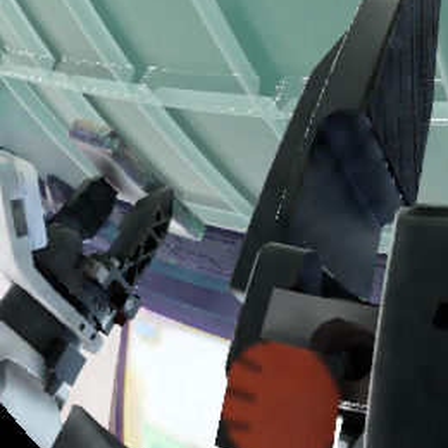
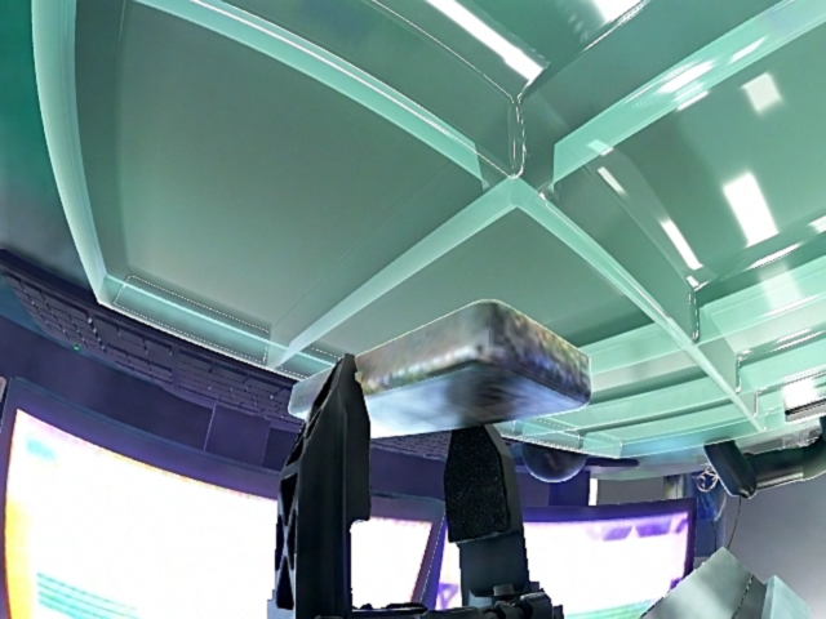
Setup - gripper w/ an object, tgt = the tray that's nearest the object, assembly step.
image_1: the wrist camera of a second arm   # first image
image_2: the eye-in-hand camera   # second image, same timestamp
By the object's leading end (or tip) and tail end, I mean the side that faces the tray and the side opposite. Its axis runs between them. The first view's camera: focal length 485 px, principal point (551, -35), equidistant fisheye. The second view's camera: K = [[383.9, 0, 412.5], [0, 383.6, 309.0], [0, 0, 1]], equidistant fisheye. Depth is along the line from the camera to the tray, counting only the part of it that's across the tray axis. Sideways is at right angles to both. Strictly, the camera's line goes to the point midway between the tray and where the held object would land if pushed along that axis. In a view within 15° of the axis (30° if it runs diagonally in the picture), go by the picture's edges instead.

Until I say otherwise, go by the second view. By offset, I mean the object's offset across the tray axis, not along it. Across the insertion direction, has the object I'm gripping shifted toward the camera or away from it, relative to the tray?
It has shifted toward the camera.

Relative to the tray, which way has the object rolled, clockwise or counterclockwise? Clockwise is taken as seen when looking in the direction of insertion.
clockwise

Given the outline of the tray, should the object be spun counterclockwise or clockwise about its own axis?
counterclockwise

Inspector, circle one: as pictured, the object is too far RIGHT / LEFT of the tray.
Left

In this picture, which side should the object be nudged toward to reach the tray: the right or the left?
It should be nudged toward the right.

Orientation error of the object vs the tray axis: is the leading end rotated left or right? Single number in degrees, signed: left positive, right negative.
0

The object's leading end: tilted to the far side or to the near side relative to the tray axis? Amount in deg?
1 degree to the far side

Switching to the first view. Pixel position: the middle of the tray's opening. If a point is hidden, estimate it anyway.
(158, 170)

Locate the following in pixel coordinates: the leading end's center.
(143, 176)

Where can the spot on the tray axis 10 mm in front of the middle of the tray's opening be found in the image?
(152, 183)

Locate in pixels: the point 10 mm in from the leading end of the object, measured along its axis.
(137, 188)

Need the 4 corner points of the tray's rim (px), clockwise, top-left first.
(55, 87), (134, 102), (258, 232), (176, 213)

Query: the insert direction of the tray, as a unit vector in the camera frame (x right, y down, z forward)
[-0.04, -0.60, 0.80]

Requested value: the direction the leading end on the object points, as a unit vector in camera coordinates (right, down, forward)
[-0.02, -0.58, 0.81]

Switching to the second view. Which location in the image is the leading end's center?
(410, 374)

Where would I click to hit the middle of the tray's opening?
(438, 365)

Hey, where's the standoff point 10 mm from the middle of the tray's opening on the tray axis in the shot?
(435, 391)

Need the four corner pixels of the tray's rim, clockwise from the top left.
(274, 368), (518, 205), (680, 347), (413, 411)

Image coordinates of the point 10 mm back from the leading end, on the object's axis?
(406, 402)

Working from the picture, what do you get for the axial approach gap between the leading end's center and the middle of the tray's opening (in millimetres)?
7.0

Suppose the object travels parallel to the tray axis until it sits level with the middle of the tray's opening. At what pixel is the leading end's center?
(412, 355)

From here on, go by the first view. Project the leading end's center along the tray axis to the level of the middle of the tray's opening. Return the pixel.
(147, 167)

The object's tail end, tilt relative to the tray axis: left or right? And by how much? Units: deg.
1 degree left
